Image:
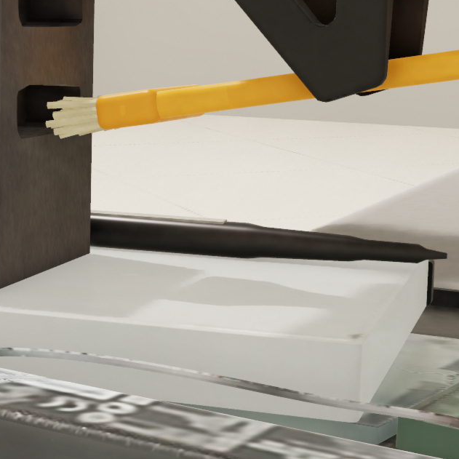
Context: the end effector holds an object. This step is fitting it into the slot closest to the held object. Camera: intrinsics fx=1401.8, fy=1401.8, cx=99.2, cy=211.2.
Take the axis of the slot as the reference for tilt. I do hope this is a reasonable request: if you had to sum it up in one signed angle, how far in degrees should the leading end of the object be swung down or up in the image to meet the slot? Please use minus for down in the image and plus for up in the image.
+9°
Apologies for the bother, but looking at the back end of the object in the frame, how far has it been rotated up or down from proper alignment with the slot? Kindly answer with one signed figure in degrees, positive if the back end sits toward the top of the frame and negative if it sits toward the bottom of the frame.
+9°
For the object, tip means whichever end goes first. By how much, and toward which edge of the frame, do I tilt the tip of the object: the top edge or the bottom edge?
9° toward the top edge
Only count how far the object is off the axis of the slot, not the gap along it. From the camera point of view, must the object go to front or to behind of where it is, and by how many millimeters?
To front, 2.4 mm
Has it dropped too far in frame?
Yes
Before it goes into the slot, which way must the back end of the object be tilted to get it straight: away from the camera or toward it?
The back end must be tilted 6° away from the camera.
